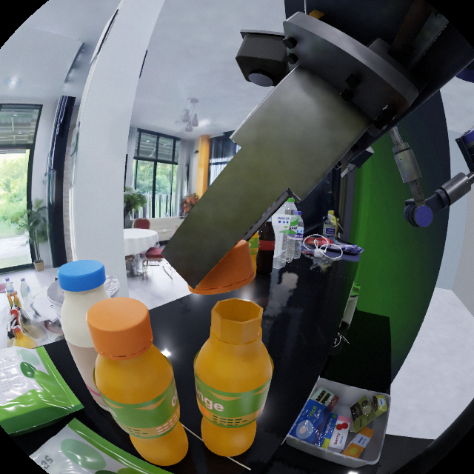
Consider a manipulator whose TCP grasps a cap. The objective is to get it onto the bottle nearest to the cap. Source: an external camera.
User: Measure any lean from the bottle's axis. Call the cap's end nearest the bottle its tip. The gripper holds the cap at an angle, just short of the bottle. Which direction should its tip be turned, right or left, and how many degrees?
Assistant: Left, 14 degrees
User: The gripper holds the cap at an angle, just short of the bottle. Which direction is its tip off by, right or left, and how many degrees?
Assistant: Right, 14 degrees
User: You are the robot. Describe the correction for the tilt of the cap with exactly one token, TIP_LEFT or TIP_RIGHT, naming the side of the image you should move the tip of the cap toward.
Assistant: TIP_LEFT
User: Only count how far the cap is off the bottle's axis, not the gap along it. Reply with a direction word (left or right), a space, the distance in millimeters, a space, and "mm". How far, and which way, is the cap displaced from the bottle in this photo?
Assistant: left 8.8 mm
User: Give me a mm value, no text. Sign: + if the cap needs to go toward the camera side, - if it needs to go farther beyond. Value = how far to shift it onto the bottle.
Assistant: -1.8
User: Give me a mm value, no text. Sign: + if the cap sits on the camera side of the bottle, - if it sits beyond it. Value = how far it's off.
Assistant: 1.8
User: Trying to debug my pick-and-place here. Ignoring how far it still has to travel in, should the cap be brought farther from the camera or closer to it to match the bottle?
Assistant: Farther
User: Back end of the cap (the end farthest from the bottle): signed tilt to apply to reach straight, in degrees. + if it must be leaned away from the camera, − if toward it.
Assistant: -5°
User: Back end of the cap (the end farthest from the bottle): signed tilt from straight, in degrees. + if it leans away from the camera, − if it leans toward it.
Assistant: 5°
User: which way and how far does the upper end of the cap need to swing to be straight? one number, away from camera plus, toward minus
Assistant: -5°
